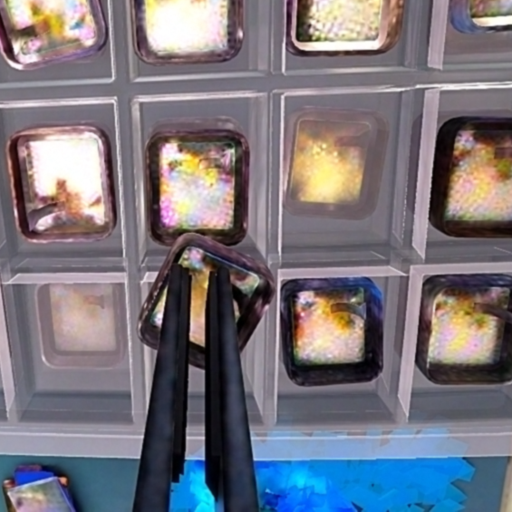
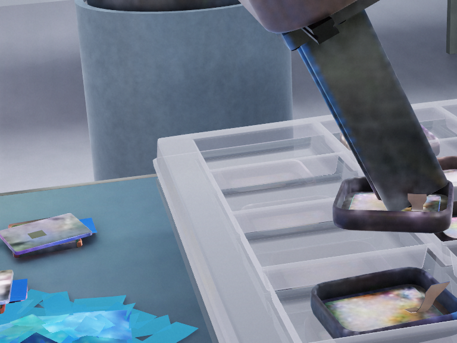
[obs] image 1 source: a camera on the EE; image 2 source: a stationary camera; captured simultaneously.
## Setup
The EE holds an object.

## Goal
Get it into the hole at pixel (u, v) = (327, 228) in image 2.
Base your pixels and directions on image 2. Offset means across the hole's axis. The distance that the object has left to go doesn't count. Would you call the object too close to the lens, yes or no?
No
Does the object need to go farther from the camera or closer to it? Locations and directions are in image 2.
Closer to the camera, by 8.8 mm.
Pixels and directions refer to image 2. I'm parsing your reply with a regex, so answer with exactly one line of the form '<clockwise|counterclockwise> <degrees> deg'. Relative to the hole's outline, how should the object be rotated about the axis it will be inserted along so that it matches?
counterclockwise 26 deg
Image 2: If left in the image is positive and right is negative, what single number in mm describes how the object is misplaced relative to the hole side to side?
-26.5 mm
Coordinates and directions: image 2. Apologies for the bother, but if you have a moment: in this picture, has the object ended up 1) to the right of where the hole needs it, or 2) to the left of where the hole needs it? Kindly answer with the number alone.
1
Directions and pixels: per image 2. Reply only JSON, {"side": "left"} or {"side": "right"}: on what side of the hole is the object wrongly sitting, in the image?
{"side": "right"}
